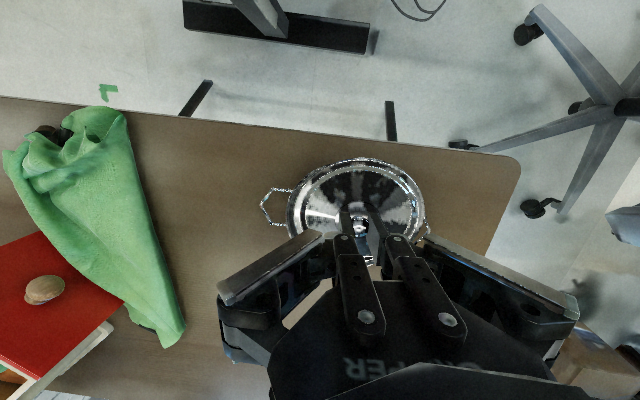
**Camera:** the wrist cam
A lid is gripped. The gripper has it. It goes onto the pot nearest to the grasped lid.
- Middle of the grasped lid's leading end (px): (357, 218)
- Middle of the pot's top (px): (344, 221)
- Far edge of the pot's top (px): (351, 270)
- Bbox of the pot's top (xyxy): [285, 161, 406, 270]
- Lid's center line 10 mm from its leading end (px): (358, 225)
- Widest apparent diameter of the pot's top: 121 px
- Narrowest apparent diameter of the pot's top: 108 px
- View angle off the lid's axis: 35 deg
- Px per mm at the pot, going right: 1.2
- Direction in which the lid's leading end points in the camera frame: [0.07, -0.51, 0.86]
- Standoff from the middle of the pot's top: 10 mm
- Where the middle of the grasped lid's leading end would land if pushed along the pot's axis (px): (356, 212)
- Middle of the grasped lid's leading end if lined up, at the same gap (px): (344, 227)
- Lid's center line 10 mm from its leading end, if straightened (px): (358, 223)
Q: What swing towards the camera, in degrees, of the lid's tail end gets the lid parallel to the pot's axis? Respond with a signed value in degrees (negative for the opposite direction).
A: 9
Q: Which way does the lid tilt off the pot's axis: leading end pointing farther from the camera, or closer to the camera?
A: Closer
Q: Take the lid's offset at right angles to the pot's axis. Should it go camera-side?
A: No.
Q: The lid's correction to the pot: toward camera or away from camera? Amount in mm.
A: Away from camera, 7 mm.
